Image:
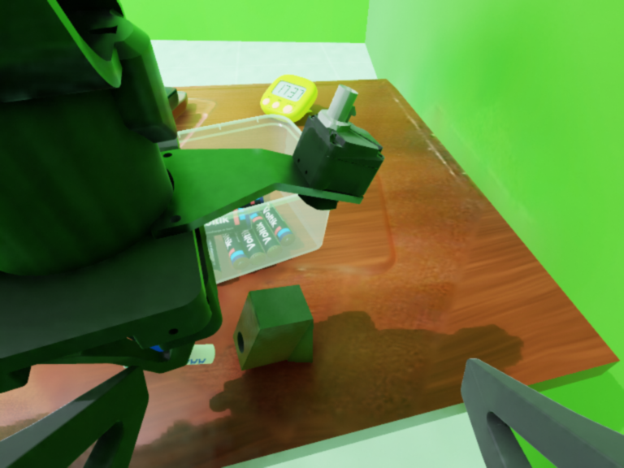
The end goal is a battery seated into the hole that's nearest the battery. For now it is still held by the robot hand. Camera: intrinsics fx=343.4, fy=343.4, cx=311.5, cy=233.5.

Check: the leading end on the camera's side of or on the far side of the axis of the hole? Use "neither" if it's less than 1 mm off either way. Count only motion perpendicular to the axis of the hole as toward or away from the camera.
Camera's side
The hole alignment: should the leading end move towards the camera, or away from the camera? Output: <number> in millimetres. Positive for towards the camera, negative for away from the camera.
-3.1
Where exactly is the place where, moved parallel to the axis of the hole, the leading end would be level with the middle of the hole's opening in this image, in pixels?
[242, 347]
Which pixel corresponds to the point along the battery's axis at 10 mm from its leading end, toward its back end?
[194, 354]
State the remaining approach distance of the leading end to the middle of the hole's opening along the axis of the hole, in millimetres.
17.8 mm
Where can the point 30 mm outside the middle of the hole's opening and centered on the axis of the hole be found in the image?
[188, 353]
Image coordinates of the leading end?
[212, 353]
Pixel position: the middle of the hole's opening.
[240, 342]
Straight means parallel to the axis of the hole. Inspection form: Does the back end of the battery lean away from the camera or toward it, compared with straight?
The back end leans 10° toward the camera.
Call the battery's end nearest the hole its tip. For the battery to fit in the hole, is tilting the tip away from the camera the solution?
No
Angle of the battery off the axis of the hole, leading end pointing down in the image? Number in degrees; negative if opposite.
9
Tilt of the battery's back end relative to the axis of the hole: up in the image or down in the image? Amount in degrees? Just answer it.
9 degrees up
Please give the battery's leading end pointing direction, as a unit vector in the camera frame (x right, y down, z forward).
[0.81, 0.16, 0.56]
